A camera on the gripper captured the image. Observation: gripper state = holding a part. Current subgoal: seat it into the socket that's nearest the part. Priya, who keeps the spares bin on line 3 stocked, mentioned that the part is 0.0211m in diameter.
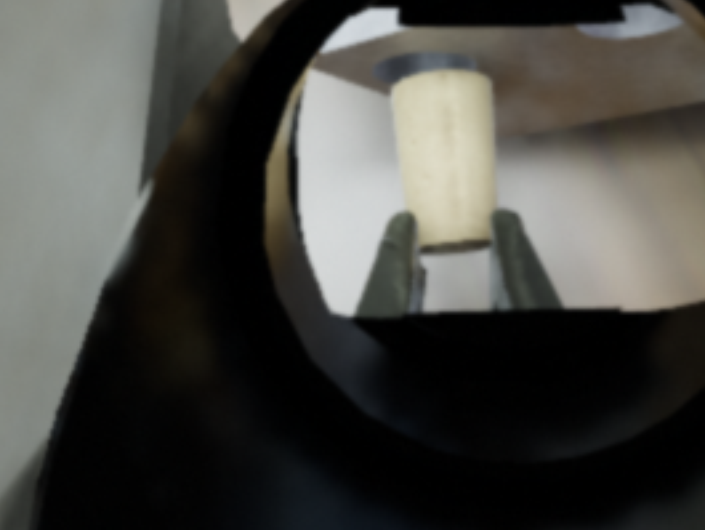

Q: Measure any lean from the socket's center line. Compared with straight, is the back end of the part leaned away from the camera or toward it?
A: Toward the camera
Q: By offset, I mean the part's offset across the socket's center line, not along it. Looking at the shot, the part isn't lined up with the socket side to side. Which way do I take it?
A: Left
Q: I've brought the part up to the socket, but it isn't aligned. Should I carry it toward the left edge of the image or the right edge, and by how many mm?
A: The left edge, 3 mm
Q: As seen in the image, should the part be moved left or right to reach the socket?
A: Left
